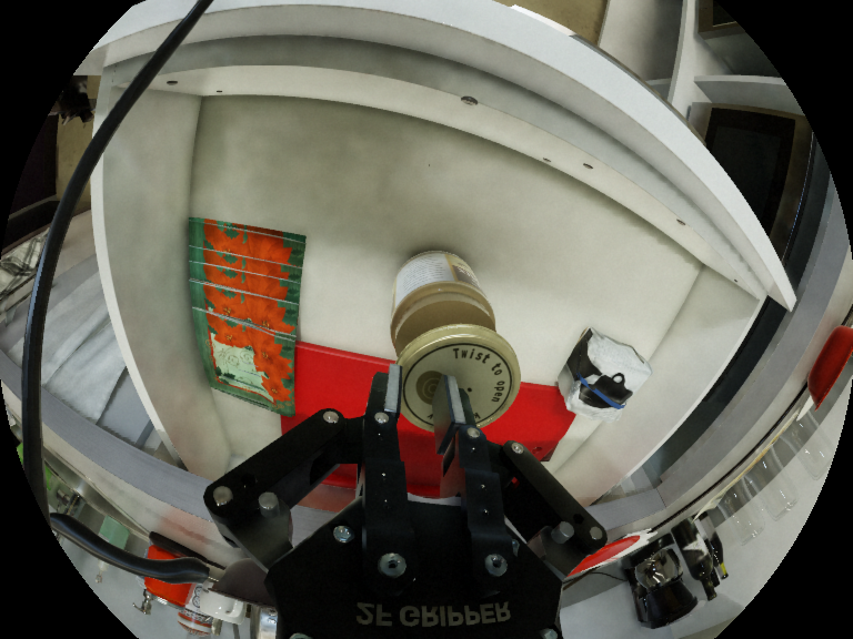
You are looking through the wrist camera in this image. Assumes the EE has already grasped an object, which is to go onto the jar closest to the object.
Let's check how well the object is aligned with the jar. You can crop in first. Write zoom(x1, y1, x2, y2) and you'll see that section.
zoom(360, 230, 560, 430)
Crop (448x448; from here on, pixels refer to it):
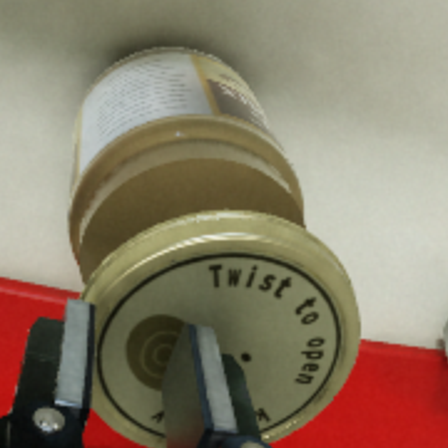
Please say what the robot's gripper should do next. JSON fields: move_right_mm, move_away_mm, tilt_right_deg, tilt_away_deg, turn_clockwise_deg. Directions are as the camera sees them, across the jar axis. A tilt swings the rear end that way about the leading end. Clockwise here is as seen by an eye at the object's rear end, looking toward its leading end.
{"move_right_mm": -1.1, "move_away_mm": -2.8, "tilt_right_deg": 0, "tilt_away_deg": 6, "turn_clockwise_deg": 0}
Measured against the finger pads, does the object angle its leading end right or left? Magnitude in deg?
Left, 1 deg
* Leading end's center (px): (216, 338)
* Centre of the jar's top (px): (195, 260)
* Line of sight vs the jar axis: 37 deg
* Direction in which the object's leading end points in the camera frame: [-0.05, -0.43, 0.90]
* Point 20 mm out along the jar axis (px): (205, 305)
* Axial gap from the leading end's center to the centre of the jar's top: 30 mm
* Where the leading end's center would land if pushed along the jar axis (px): (200, 267)
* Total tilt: 6 deg
